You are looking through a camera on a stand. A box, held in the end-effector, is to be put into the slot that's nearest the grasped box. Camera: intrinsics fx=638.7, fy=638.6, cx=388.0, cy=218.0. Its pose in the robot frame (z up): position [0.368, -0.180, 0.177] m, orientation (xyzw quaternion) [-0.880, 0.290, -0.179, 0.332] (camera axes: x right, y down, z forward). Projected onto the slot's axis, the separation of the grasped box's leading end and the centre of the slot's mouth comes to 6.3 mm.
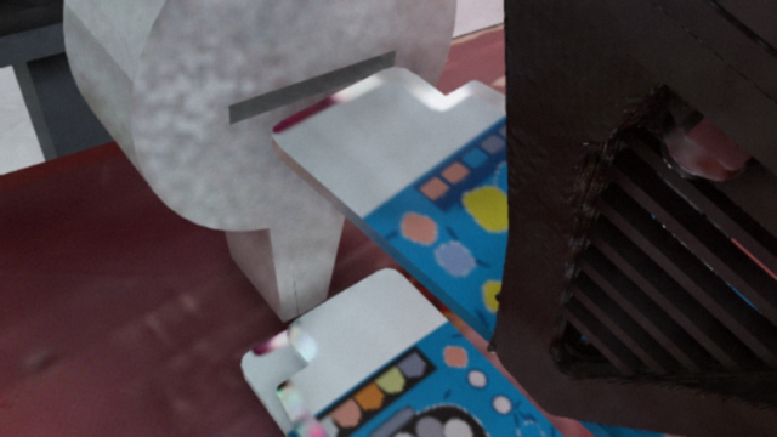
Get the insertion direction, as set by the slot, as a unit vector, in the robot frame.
[0.00, 1.00, 0.00]

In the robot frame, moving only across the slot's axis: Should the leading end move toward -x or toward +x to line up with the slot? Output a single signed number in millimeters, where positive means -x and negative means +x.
0

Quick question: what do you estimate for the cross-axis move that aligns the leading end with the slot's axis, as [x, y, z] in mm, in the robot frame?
[0.2, 0.0, -0.3]

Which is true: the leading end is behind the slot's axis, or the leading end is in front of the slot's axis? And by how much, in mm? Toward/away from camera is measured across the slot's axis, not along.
0 mm

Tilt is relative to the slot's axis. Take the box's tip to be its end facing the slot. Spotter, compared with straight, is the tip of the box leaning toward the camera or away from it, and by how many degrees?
Toward the camera, 12°

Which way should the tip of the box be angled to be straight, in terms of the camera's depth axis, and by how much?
Away from the camera, 12°

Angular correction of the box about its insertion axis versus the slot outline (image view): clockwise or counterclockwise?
counterclockwise

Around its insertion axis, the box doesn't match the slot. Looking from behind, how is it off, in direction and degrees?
Clockwise by 2°

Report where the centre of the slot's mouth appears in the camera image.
(318, 84)

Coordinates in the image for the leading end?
(334, 98)

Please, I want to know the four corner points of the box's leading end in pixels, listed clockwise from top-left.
(267, 127), (392, 63), (389, 73), (266, 138)

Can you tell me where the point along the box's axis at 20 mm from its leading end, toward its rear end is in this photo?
(399, 150)

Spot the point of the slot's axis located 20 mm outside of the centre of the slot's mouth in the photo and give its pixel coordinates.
(372, 132)

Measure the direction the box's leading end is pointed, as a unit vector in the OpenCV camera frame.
[-0.73, -0.62, 0.29]

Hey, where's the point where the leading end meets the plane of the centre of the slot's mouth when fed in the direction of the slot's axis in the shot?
(318, 83)

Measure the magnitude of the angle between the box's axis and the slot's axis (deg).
12
